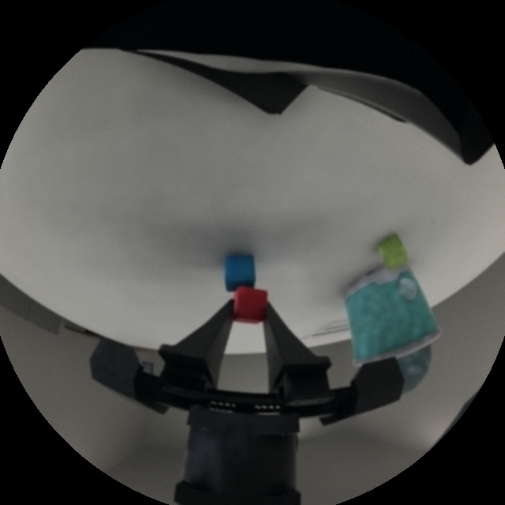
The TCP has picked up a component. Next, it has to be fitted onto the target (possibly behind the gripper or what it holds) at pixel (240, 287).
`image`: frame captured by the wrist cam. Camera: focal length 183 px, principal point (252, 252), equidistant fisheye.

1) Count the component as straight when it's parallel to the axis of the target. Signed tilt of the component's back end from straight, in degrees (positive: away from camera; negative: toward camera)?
+5.2°

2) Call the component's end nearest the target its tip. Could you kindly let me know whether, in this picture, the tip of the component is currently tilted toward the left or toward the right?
The tip is tilted toward the right.

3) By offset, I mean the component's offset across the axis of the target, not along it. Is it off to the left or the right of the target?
right

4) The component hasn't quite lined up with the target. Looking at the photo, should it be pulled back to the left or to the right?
It should be pulled back to the left.

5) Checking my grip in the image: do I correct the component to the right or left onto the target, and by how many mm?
Left, 8 mm
